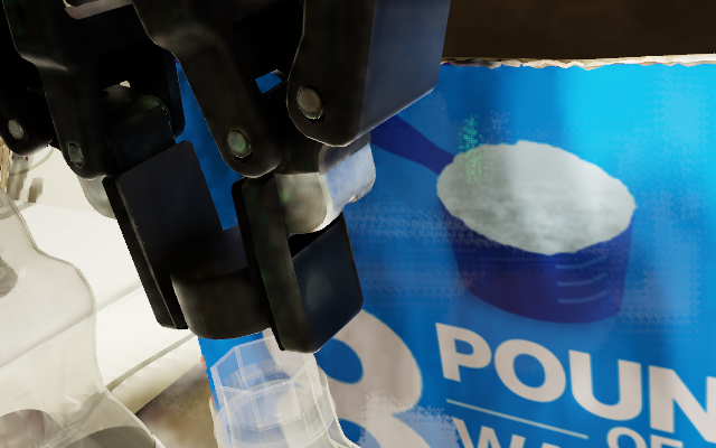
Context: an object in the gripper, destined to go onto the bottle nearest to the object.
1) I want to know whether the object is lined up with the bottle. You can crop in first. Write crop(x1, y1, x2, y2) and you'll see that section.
crop(140, 168, 420, 448)
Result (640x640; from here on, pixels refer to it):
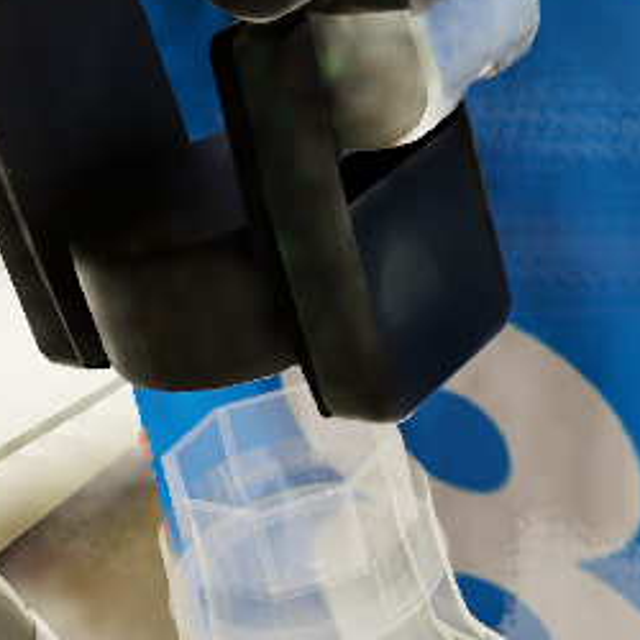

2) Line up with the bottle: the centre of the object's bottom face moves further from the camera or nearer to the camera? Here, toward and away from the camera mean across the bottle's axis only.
Further

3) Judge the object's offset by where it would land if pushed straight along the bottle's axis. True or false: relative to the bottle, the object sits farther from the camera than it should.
False

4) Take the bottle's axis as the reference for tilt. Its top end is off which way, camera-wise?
Away from the camera.

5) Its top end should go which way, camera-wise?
Toward the camera.

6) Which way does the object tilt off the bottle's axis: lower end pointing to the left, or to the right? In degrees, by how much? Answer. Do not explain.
7 degrees right

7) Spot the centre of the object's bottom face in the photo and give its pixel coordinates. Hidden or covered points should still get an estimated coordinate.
[263, 305]

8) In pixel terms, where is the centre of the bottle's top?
[279, 445]

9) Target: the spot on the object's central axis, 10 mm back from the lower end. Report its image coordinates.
[229, 212]

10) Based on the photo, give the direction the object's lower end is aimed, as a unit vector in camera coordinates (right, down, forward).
[0.27, 0.89, 0.36]

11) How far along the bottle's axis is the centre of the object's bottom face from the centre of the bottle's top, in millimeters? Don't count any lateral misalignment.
17 mm

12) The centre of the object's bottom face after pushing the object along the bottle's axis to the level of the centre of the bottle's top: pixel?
[299, 460]
